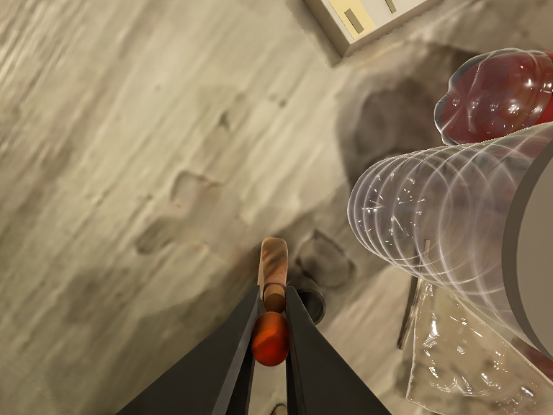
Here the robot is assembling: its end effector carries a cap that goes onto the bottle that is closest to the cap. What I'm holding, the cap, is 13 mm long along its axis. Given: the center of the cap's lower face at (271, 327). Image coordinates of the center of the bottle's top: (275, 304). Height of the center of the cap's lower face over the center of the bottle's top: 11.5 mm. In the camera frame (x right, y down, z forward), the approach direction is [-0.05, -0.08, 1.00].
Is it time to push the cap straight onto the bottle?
No. Tilt the cap's tail end 3° right and 3° to the far side, pivoting on its leading end. Shift the cap 2.2 mm right and 2.9 mm to the near side. Then guide it straight on.

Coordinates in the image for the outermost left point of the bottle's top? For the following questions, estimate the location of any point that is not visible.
(264, 305)

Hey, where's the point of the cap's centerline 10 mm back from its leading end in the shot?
(270, 343)

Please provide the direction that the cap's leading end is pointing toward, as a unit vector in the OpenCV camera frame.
[0.00, -0.02, 1.00]

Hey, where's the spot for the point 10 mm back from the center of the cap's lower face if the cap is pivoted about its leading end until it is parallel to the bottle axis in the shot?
(272, 345)

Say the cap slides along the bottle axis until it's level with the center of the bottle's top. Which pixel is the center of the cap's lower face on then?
(270, 311)
